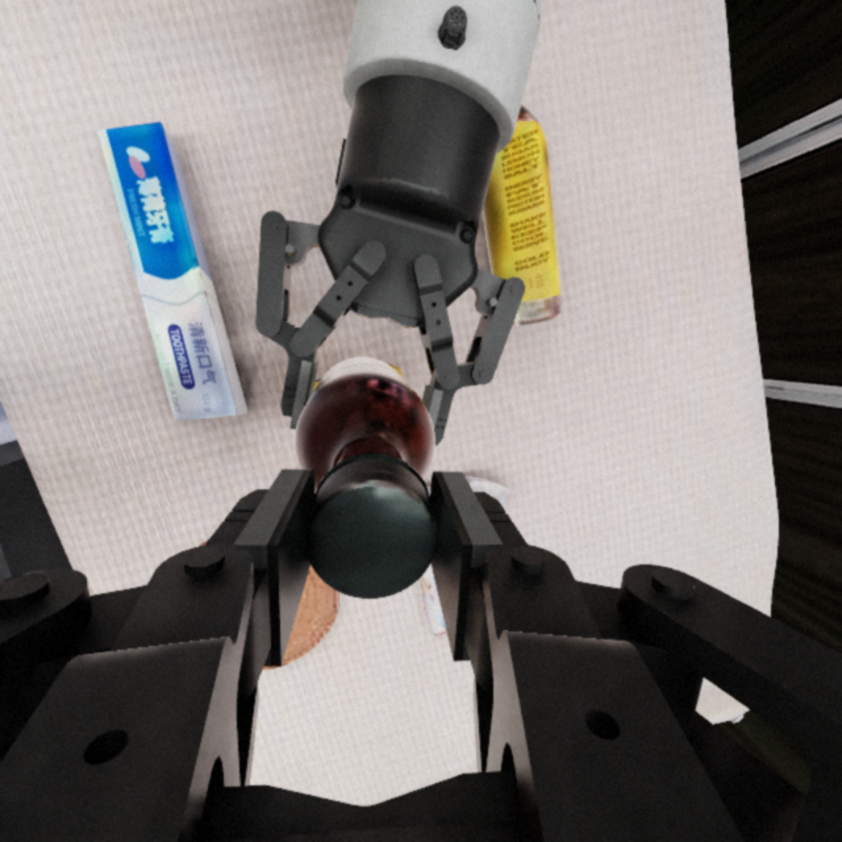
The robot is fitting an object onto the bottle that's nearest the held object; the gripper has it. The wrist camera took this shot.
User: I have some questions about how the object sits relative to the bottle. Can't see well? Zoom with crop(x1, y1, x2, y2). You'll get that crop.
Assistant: crop(270, 370, 490, 590)
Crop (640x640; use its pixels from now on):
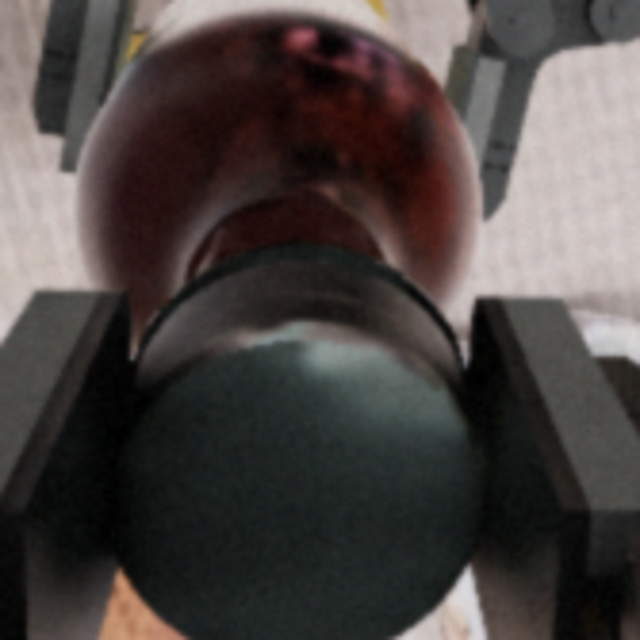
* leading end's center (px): (299, 401)
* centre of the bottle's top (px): (291, 330)
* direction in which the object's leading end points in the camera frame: [-0.10, -0.28, 0.96]
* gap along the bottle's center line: 30.6 mm
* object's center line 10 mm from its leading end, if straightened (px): (302, 448)
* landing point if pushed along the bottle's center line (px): (293, 299)
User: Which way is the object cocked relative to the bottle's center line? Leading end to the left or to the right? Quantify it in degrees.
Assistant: right, 2°
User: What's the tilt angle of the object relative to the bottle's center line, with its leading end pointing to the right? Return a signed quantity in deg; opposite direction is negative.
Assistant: +2
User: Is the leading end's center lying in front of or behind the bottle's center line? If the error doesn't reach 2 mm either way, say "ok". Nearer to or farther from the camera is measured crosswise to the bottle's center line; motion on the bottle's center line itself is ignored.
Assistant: in front
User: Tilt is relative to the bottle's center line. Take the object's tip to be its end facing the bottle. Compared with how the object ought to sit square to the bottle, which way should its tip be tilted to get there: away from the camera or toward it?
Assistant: Away from the camera
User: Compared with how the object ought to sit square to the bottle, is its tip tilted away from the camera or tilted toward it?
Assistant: Toward it
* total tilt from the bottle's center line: 6°
